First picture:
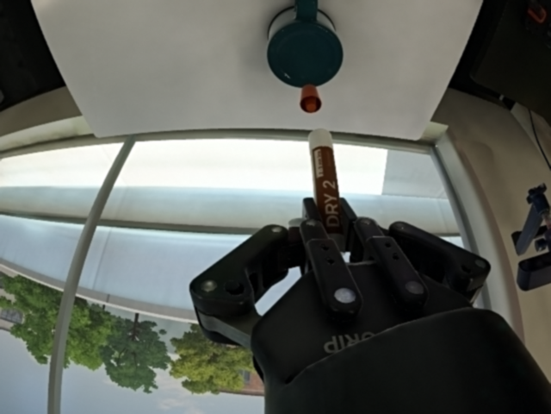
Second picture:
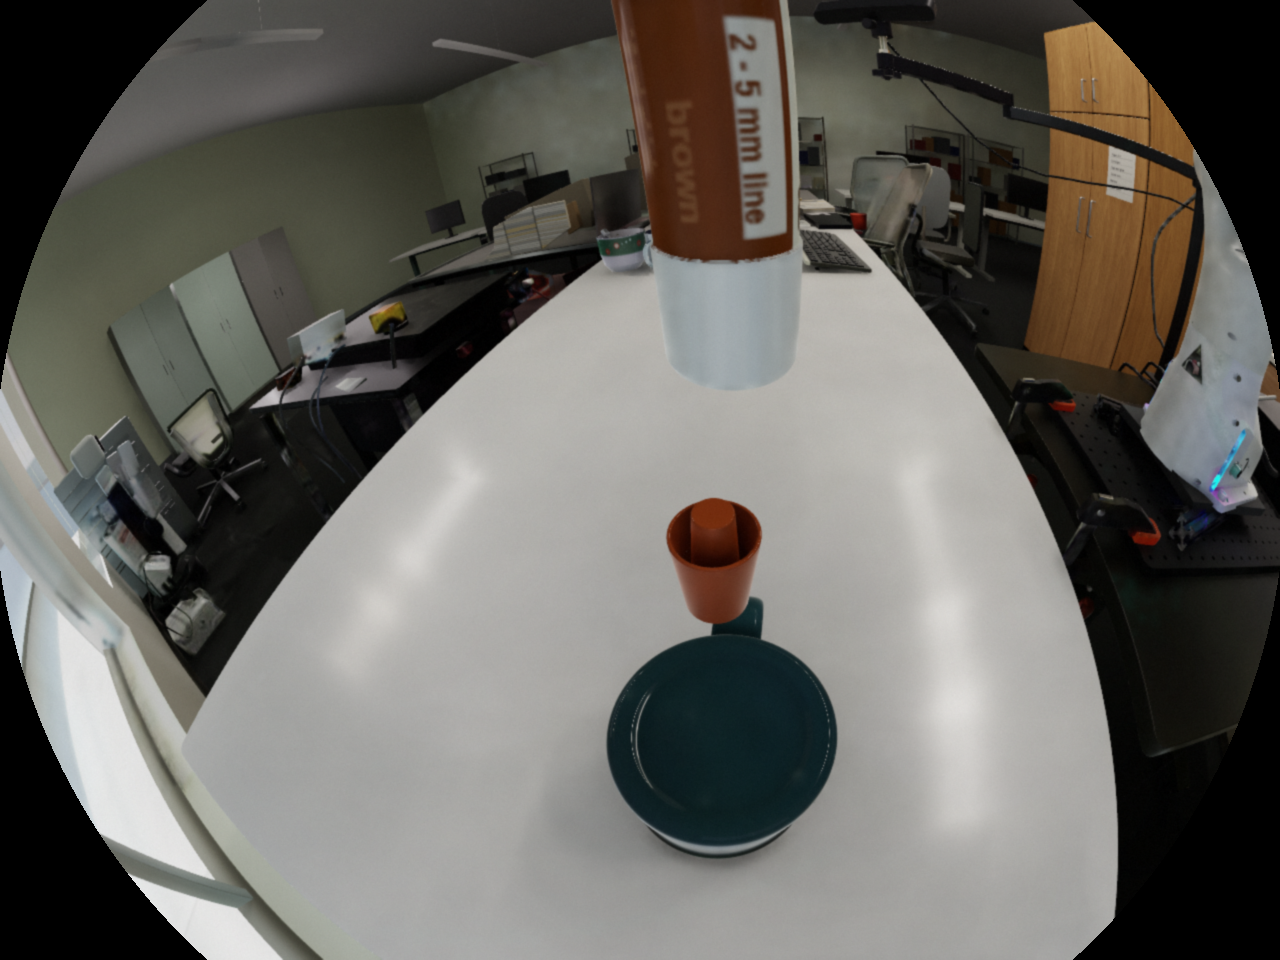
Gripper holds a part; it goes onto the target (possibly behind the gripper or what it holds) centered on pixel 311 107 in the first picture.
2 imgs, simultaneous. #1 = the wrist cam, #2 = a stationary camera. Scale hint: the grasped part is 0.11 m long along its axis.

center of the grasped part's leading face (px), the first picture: [319, 135]
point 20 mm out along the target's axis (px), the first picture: [312, 122]
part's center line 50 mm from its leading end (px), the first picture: [326, 194]
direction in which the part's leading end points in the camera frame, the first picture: [0.00, -0.91, 0.42]
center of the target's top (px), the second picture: [712, 512]
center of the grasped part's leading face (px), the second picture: [731, 353]
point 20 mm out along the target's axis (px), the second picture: [707, 423]
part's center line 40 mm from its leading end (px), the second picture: [707, 38]
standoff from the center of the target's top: 33.3 mm
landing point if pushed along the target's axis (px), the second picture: [735, 524]
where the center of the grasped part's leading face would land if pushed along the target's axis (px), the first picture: [316, 110]
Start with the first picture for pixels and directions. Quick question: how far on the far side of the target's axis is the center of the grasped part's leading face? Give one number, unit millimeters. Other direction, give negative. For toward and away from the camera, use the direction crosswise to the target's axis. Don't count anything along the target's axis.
3.5
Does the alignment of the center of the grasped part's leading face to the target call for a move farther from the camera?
no
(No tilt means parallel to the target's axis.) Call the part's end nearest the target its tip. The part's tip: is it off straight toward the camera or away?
Toward, by 8°.
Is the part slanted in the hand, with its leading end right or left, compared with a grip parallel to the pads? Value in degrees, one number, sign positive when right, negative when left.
1
